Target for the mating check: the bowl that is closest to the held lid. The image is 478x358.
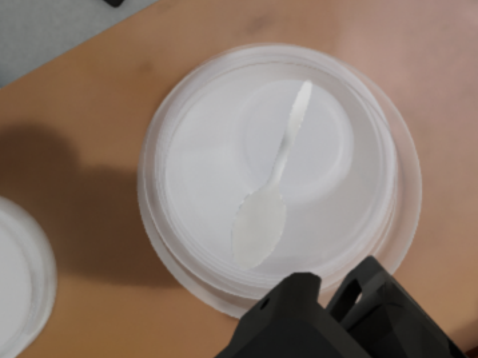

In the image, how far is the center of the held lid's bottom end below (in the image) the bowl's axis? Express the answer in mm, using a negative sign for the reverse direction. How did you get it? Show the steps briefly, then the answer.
Leading end at [279, 183], bowl at [268, 171]
Gap along the axis ≈ 9.8 mm
Pushed straight on, it lands at [283, 177]
Its miss has a component of 6.4 px toward the bottom of the picture
Scale that way ≈ 2.22 px/mm
Offset = 6.4 / 2.22 = 2.9 mm
Answer: +2.9

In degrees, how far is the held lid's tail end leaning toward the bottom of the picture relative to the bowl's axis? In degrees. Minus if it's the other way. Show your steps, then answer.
Leading end at [279, 183]
10 mm back along its center line: [274, 193]
If it were straight, that would be at [275, 190]
The difference has a component of 2.8 px toward the bottom of the picture
At about 2.49 px/mm, that's 2.8 / 2.49 = 1.1 mm
Its tail end leans asin(1.1 / 10) = 6° that way, so its leading end points toward the top of the picture
Answer: +6
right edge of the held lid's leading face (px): [420, 186]
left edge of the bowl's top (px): [141, 170]
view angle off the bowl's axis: 18°
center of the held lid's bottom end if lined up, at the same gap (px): [263, 176]
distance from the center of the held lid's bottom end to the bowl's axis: 7.3 mm
